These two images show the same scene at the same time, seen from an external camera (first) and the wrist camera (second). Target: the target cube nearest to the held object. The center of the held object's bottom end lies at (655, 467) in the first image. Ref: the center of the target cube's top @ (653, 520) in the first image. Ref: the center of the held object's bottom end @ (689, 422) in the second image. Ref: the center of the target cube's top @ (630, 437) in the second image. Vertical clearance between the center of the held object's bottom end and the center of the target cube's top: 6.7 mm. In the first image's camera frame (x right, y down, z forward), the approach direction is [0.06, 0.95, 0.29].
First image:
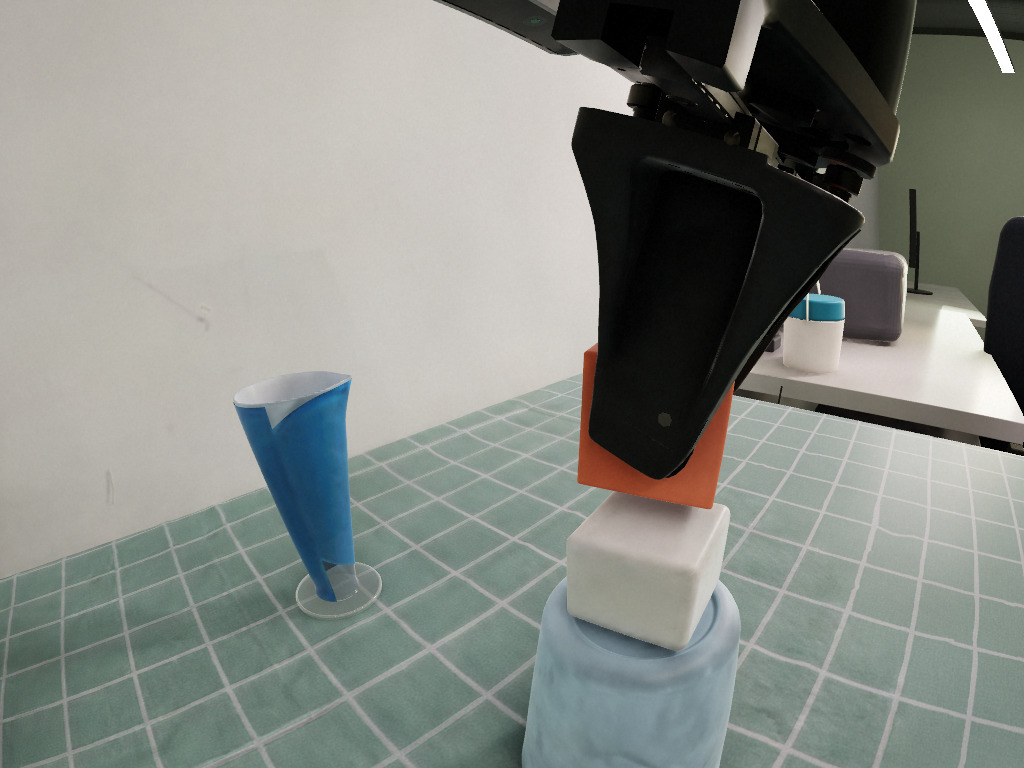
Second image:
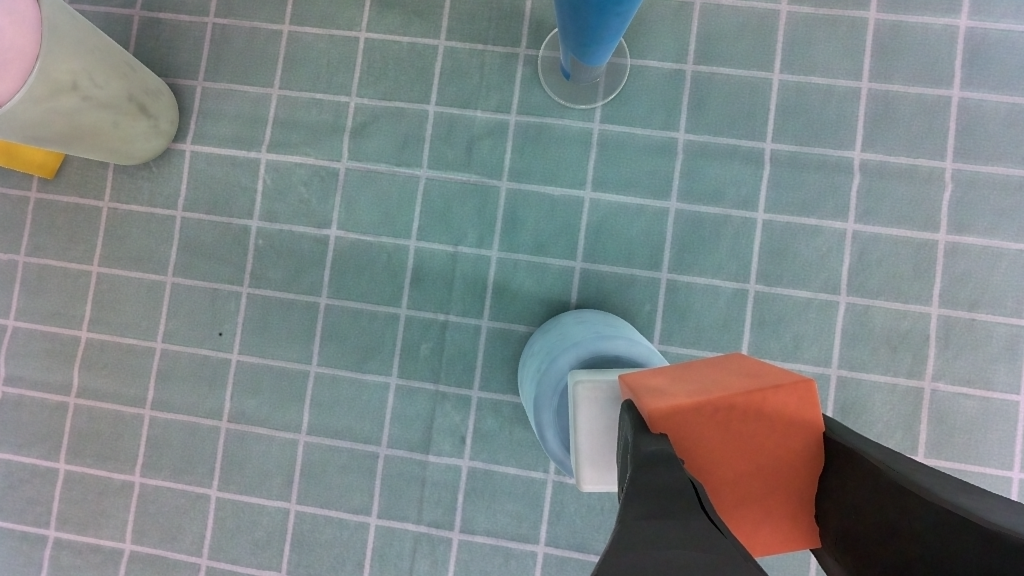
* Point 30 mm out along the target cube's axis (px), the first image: (660, 409)
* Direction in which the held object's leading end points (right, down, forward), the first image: [0.00, 0.95, 0.32]
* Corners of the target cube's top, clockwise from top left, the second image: (574, 382), (682, 380), (687, 492), (578, 493)
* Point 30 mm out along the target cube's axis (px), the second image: (656, 473)
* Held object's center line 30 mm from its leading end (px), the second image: (736, 467)
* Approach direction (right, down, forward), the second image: [0.06, 0.04, 1.00]
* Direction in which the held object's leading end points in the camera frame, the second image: [0.05, -0.02, 1.00]
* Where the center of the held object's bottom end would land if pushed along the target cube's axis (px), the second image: (681, 416)
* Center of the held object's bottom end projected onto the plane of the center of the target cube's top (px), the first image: (654, 488)
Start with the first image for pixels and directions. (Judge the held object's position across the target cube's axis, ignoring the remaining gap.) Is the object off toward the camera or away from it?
away
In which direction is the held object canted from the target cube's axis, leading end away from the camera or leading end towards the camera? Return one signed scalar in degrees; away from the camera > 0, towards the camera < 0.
1
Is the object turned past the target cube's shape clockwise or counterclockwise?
counterclockwise
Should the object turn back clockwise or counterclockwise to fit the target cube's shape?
clockwise
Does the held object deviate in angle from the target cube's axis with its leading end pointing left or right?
Left
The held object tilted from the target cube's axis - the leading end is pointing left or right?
Left
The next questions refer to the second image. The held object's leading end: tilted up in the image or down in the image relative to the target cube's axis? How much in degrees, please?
Up, 4°
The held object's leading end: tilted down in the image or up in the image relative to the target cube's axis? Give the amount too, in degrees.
Up, 4°
